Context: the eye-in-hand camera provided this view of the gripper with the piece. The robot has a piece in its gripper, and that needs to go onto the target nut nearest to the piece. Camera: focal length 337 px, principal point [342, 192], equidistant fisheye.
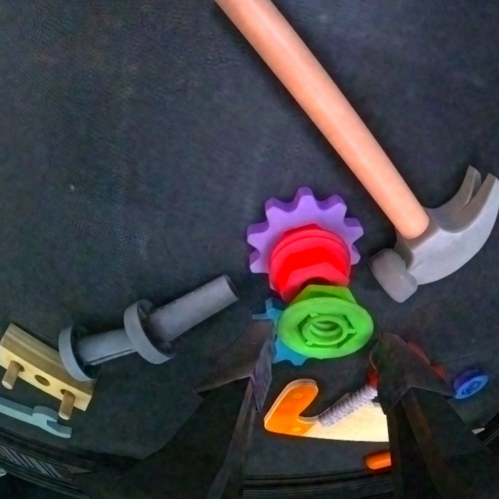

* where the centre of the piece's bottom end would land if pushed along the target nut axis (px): [321, 297]
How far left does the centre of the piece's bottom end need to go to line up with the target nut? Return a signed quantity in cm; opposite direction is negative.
0.2
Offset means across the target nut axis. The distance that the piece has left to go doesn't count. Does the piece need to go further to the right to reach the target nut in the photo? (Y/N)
N
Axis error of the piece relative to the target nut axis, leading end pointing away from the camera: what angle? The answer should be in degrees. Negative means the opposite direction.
-1
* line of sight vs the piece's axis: 47°
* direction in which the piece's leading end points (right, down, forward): [-0.04, -0.46, 0.88]
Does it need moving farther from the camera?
No.
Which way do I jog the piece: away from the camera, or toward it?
toward
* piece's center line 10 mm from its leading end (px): [325, 327]
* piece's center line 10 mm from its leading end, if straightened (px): [330, 326]
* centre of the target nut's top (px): [315, 290]
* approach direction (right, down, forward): [-0.24, -0.41, 0.88]
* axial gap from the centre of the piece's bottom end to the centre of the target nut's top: 0.6 cm
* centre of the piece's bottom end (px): [324, 307]
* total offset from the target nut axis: 0.5 cm
